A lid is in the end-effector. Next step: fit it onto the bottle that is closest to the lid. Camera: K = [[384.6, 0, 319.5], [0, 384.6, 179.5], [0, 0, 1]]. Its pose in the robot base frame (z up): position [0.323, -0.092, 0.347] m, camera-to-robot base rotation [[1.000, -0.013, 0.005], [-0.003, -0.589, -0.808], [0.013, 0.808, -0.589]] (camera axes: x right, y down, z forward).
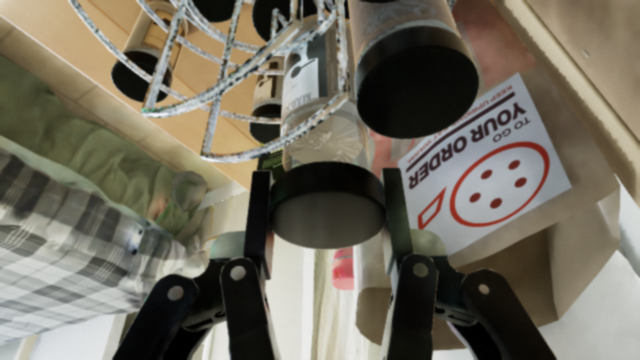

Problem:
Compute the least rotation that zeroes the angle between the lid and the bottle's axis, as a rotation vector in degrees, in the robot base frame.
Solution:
[0, 0, 0]
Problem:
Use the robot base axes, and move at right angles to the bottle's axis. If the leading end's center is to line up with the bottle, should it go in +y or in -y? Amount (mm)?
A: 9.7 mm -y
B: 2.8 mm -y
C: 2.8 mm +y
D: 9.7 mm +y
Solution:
A
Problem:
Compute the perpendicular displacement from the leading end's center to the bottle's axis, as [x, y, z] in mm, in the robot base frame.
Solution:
[0.2, -9.7, 0.0]
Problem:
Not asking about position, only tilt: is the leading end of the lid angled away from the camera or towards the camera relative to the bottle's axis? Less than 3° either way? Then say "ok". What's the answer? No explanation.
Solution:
ok
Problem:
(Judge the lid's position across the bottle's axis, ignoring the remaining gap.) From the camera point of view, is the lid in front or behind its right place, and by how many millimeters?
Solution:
In front, 9.7 mm
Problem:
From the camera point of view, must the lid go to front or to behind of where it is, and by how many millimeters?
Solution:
To behind, 9.7 mm
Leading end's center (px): (326, 196)
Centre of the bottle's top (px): (325, 143)
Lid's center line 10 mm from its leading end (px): (327, 218)
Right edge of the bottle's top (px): (364, 142)
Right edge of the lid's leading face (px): (384, 195)
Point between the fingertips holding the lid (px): (326, 179)
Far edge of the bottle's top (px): (325, 167)
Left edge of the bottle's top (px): (286, 144)
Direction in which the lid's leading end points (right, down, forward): [-0.01, -0.80, 0.60]
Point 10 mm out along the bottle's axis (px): (325, 159)
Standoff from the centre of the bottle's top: 36.7 mm
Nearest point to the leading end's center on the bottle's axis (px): (327, 209)
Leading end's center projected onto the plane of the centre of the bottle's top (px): (324, 129)
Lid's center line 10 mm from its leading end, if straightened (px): (327, 218)
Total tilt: 0.5°
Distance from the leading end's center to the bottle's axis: 9.7 mm
